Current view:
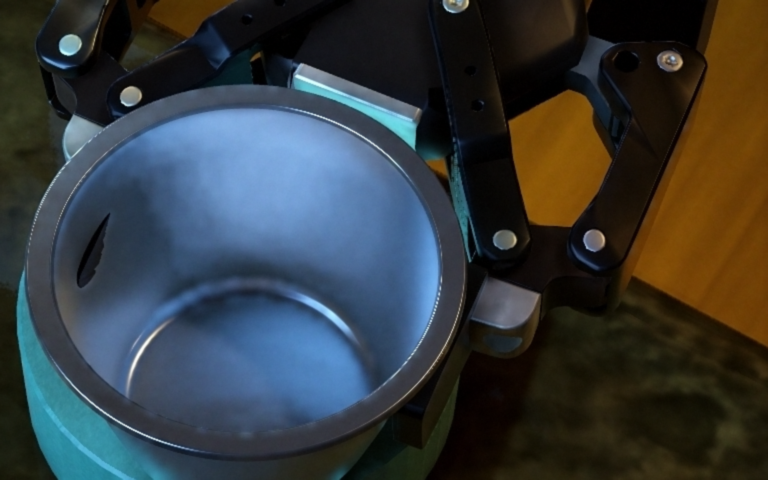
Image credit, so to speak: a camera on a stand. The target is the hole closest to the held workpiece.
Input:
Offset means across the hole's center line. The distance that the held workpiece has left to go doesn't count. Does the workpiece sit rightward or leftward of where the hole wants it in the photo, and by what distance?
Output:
Rightward, 1.1 mm

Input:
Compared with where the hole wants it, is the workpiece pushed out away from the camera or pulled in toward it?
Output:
Pulled in

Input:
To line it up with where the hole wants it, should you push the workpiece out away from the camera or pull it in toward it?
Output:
Push out
